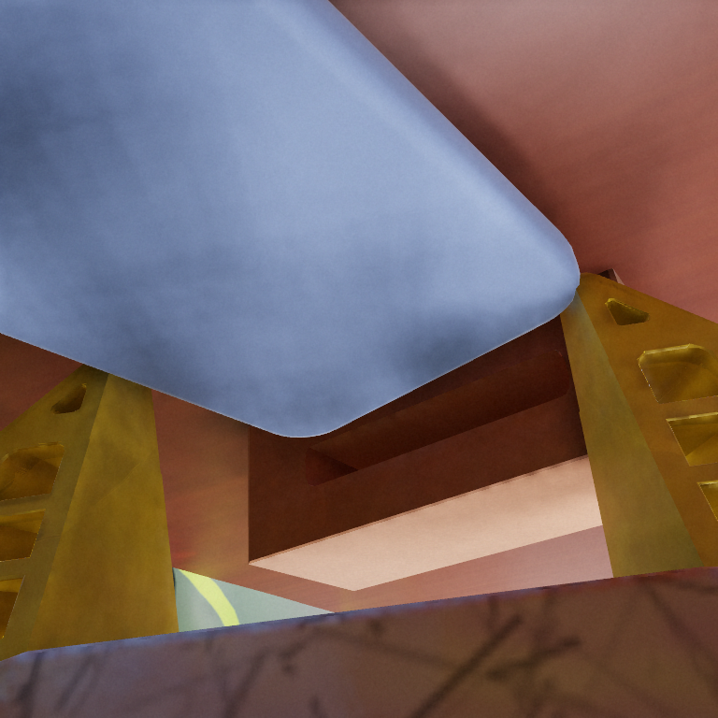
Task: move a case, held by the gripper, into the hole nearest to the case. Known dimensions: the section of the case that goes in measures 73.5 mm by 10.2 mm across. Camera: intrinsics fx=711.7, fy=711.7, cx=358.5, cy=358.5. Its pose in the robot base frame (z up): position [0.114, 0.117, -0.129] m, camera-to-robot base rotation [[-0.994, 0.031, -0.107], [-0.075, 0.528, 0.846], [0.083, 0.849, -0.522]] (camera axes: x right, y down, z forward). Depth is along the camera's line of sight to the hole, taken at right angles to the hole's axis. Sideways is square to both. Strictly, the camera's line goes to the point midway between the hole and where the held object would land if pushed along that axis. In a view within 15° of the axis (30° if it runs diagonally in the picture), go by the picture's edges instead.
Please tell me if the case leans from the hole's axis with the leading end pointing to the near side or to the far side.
Near side
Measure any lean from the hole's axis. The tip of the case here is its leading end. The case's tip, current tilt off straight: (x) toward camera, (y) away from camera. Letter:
x
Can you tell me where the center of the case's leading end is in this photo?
(431, 362)
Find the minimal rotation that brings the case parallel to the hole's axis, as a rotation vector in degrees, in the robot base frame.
[0, 0, -5]
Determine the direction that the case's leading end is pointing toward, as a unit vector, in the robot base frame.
[-0.71, 0.70, -0.01]
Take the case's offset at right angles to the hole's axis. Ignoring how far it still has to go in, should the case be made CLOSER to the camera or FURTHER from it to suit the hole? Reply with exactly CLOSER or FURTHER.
FURTHER
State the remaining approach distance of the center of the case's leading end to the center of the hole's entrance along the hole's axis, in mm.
28.0 mm
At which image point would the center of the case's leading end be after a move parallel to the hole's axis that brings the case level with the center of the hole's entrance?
(493, 408)
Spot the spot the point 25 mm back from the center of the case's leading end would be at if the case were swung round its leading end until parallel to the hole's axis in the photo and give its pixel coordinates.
(359, 309)
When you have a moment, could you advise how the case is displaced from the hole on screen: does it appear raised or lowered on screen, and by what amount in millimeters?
Raised, 12.4 mm
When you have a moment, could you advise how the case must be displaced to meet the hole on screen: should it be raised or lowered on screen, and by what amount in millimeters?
Lowered, 12.4 mm
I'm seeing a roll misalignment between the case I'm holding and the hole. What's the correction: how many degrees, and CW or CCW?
1.7° CW
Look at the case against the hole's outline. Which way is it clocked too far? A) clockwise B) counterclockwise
B
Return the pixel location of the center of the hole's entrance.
(423, 423)
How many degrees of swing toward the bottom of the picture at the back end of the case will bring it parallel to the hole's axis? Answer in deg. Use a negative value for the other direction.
-4.2
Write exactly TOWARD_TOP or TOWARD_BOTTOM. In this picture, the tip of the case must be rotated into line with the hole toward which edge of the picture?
TOWARD_BOTTOM
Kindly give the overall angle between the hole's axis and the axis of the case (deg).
5.1
